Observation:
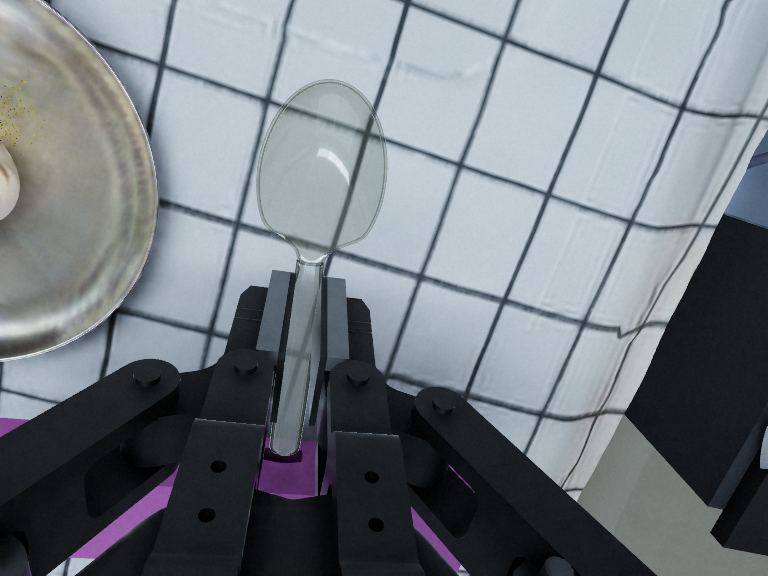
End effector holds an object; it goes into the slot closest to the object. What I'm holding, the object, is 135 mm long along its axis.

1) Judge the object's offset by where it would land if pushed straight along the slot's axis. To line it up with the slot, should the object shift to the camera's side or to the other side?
the other side
